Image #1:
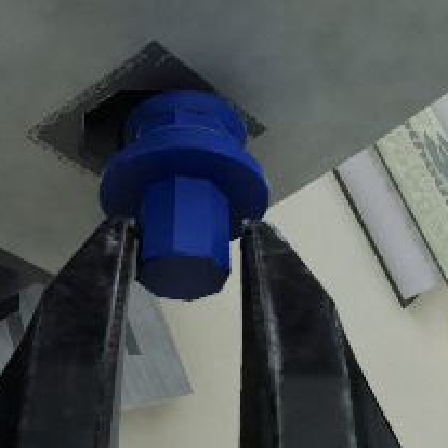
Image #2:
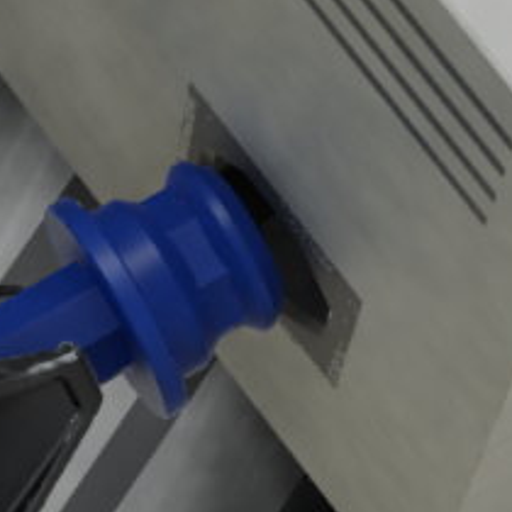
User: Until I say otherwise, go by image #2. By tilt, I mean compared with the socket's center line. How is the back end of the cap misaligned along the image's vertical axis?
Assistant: Tilted up
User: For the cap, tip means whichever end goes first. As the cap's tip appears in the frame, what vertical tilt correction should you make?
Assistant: Tip tilted up
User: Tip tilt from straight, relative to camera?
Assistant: 5° toward the camera.
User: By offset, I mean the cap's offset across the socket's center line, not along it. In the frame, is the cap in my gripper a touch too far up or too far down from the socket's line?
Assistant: up
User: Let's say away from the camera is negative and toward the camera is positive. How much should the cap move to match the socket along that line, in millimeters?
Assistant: -8 mm
